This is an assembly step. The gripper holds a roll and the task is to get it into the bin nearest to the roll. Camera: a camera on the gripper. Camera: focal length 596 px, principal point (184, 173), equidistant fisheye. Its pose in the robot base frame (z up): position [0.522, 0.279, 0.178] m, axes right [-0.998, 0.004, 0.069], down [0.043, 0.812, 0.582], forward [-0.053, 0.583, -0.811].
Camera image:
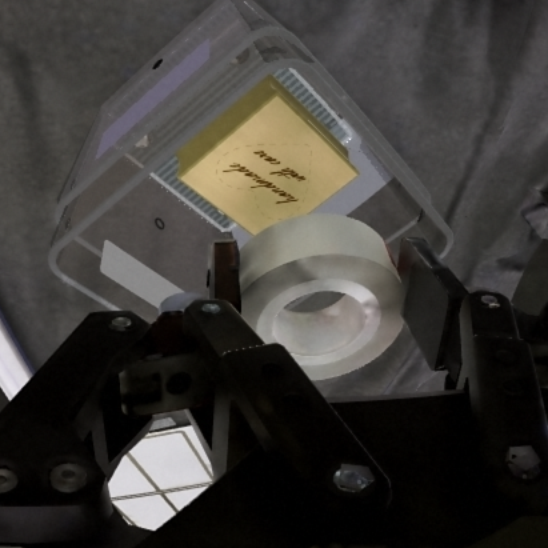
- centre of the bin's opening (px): (263, 256)
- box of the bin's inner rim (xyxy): [45, 56, 454, 380]
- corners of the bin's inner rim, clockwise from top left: (45, 262), (289, 56), (454, 245), (243, 380)
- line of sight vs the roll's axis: 43.6°
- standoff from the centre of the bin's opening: 5.7 mm
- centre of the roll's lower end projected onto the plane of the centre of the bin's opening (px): (306, 268)

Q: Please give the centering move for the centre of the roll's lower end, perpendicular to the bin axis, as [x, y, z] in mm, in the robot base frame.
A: [14.6, -6.6, 0.0]

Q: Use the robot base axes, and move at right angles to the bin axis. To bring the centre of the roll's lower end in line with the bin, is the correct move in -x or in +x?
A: +x

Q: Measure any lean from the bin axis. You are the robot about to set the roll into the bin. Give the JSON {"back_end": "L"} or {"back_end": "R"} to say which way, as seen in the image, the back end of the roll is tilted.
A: {"back_end": "L"}

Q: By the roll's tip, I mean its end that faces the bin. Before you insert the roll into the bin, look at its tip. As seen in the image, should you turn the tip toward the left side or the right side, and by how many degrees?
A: The left side, 3.6 degrees

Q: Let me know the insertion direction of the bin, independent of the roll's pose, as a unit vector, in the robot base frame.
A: [0.00, 0.00, -1.00]

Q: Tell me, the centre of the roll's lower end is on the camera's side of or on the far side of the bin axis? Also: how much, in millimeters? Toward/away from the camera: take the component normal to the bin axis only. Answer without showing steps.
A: far side, 10.6 mm

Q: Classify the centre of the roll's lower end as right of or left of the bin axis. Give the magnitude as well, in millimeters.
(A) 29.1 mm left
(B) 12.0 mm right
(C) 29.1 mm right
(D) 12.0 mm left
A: B

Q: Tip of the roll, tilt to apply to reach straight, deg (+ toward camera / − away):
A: 5.0°

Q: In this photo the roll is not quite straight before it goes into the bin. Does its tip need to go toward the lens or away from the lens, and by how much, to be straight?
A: Toward the lens, 5.0°
